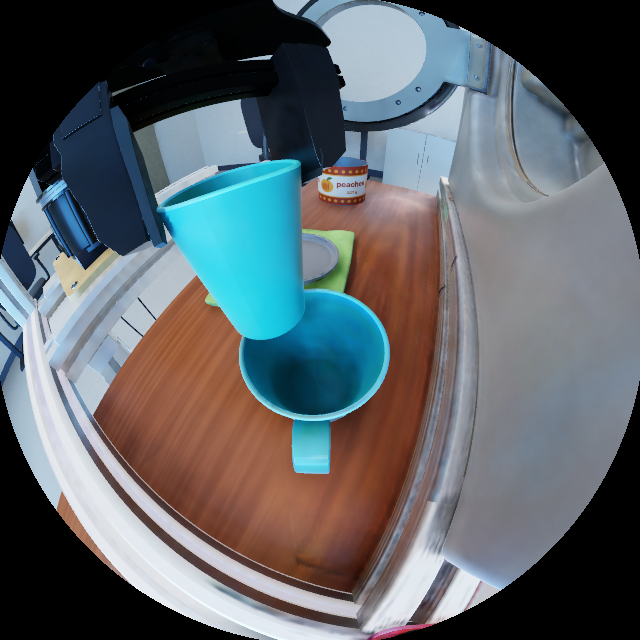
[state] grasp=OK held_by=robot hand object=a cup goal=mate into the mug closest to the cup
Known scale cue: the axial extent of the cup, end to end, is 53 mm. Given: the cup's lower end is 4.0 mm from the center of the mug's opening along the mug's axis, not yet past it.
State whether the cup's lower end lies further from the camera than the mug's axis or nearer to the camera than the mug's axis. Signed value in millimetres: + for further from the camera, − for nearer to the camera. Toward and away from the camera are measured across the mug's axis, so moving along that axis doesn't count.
16.3

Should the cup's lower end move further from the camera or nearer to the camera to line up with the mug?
Nearer

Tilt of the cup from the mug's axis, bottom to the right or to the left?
Right

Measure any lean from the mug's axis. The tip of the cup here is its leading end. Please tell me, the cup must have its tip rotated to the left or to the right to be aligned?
To the left.

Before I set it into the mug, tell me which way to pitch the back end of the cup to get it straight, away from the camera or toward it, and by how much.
Toward the camera by 6°
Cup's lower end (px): (268, 311)
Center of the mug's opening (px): (313, 342)
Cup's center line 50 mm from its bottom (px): (228, 187)
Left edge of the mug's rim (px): (242, 358)
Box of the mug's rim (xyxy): [243, 290, 385, 414]
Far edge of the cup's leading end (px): (266, 289)
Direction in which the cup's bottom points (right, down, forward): [0.10, 0.67, 0.73]
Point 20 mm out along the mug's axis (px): (310, 308)
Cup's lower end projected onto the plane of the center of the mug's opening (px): (270, 317)
